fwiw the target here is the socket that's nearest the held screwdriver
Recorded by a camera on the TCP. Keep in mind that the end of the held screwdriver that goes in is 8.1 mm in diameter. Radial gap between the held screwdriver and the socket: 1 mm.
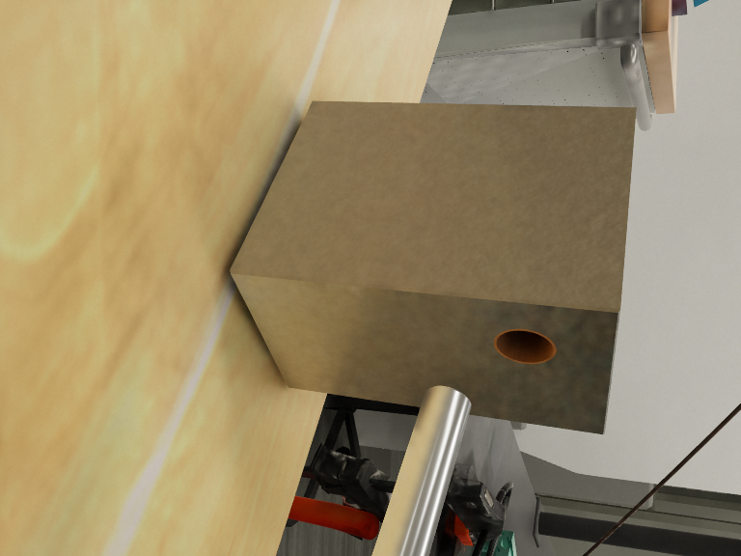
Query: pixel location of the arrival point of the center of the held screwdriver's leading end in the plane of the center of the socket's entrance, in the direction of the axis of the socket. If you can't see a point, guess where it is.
(465, 327)

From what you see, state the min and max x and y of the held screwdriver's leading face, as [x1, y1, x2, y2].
[426, 384, 472, 409]

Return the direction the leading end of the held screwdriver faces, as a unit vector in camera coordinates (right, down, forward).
[0.32, -0.76, 0.56]

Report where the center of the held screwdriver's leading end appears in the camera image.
(449, 397)

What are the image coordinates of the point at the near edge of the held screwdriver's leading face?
(450, 385)

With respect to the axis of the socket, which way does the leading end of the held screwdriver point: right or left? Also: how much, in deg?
4° right

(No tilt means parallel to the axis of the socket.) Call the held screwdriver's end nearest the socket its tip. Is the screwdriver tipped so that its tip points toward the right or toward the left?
Its tip points toward the right.

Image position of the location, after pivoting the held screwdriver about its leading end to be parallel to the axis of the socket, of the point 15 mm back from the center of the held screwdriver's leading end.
(429, 479)

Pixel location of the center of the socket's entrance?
(524, 347)

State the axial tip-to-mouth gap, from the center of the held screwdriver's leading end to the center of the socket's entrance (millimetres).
14.5

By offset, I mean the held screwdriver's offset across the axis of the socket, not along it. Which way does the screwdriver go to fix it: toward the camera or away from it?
Away from the camera, 2.3 mm.

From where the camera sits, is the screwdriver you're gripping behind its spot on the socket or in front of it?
In front
